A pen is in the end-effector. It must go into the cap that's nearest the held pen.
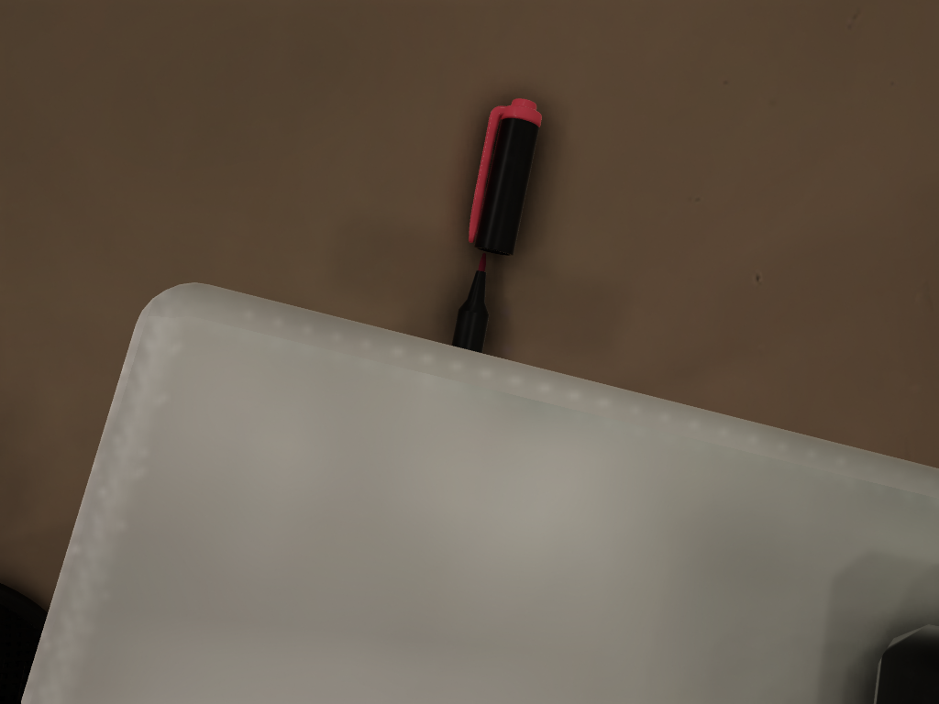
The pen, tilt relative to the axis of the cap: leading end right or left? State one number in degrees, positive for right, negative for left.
-1

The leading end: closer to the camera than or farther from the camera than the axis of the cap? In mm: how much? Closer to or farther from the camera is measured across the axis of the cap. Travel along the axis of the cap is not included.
Can't tell exactly from this view: probably between 8 mm closer and 5 mm farther. A closer look or another angle would help.

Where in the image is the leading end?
(484, 252)

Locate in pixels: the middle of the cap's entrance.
(493, 251)

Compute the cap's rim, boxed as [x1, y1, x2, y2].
[477, 248, 510, 255]

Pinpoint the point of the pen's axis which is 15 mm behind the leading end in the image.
(474, 309)

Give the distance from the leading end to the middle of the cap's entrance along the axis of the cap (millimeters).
1

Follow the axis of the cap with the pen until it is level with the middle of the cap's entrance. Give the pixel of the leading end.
(485, 250)

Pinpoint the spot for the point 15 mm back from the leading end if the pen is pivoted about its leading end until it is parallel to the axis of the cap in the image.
(473, 308)
